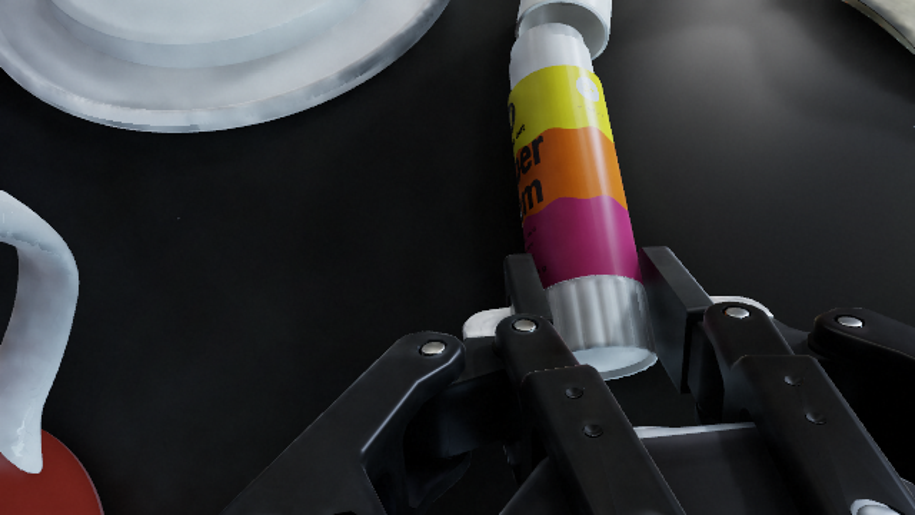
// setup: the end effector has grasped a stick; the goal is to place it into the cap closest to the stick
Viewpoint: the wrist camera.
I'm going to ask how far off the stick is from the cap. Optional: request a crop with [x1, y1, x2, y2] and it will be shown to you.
[380, 0, 760, 380]
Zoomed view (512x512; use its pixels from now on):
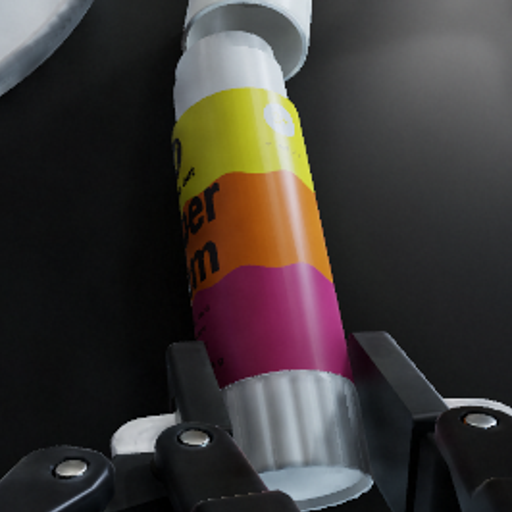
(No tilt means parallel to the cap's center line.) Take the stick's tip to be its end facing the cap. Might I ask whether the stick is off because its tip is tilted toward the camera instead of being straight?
No
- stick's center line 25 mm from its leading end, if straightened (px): [212, 150]
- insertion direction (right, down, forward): [0.17, -0.89, 0.41]
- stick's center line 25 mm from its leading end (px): [237, 148]
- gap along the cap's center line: 0.44 cm
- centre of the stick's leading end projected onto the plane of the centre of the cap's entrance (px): [226, 54]
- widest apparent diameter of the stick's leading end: 100 px
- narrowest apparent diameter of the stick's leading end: 71 px
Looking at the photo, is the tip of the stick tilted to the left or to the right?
To the left.
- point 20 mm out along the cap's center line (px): [234, 112]
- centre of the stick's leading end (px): [224, 68]
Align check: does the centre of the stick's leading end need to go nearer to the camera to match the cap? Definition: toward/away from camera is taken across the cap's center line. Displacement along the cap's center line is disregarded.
yes
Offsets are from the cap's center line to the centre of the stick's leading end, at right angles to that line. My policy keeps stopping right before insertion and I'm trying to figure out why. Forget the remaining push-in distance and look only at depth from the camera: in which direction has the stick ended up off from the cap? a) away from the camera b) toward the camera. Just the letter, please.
a
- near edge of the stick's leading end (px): [229, 29]
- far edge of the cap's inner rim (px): [237, 88]
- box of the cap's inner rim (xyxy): [185, 2, 302, 89]
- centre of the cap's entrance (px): [243, 48]
